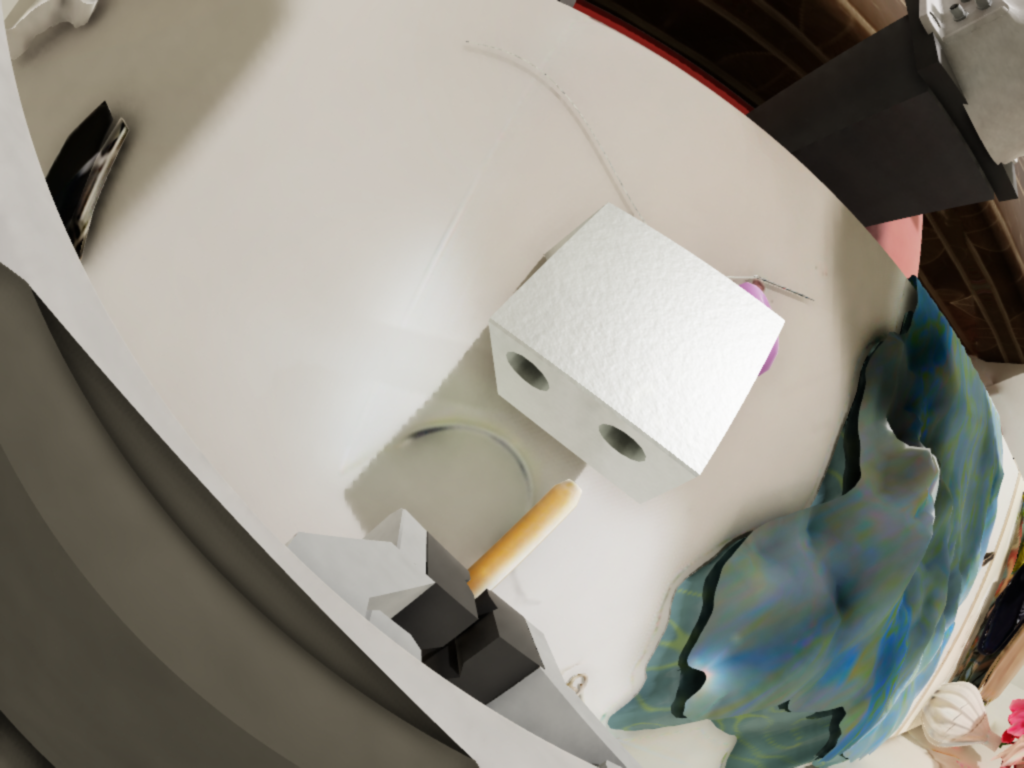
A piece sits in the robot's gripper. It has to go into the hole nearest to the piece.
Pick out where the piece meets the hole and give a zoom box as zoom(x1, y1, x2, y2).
zoom(470, 370, 720, 620)
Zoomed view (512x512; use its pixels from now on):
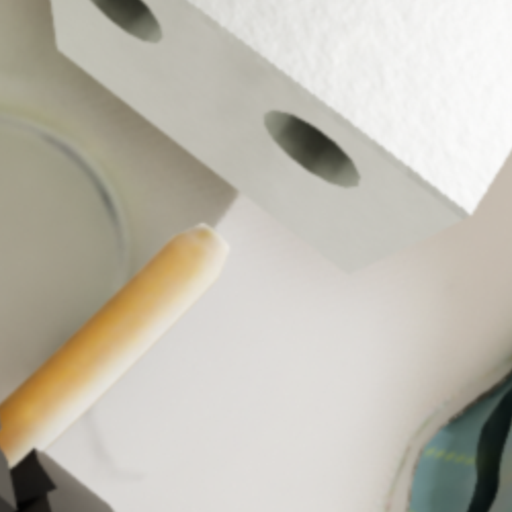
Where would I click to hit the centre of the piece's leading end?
(215, 236)
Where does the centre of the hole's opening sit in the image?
(311, 150)
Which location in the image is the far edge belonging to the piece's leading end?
(212, 240)
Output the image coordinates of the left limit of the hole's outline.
(263, 114)
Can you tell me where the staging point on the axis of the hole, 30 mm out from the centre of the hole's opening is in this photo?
(77, 439)
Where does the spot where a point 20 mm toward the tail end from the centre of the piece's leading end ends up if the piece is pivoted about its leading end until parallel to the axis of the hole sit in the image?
(57, 425)
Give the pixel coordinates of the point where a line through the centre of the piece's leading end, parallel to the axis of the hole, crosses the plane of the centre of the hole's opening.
(288, 142)
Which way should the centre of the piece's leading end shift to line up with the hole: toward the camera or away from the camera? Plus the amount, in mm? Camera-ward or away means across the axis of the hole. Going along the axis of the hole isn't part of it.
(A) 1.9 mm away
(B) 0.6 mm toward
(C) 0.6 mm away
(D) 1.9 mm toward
D
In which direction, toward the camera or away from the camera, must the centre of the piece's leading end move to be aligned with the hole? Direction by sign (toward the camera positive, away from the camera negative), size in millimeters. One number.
1.9
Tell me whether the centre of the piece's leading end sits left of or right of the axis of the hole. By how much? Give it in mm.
left, 1.9 mm
